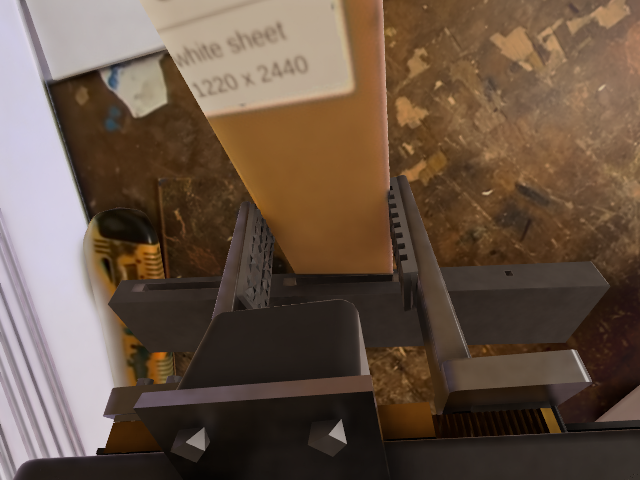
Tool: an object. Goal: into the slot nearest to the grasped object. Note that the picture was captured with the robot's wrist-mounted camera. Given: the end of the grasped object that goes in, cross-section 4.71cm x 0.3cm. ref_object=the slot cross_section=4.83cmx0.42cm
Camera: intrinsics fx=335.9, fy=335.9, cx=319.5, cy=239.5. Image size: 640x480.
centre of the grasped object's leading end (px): [343, 271]
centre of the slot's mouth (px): [343, 279]
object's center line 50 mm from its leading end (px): [323, 206]
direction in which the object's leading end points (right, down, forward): [0.20, 0.55, 0.81]
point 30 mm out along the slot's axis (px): [341, 234]
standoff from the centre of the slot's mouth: 6 mm
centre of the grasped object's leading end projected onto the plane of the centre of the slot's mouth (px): [343, 279]
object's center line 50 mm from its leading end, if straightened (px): [338, 184]
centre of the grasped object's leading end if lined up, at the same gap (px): [343, 271]
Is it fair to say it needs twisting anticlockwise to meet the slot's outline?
Yes
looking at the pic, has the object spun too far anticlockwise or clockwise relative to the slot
clockwise
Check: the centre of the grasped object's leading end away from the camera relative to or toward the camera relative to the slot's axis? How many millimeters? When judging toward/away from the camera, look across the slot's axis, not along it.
0 mm
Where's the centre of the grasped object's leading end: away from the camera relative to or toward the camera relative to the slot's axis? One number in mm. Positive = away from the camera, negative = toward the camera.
0
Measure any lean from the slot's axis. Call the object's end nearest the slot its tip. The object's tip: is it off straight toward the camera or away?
Away, by 13°.
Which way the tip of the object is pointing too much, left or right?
It points too much to the right.
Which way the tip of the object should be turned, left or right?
It should be turned to the left.
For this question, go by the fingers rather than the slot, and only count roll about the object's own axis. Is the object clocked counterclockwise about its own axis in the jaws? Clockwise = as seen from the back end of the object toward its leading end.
no
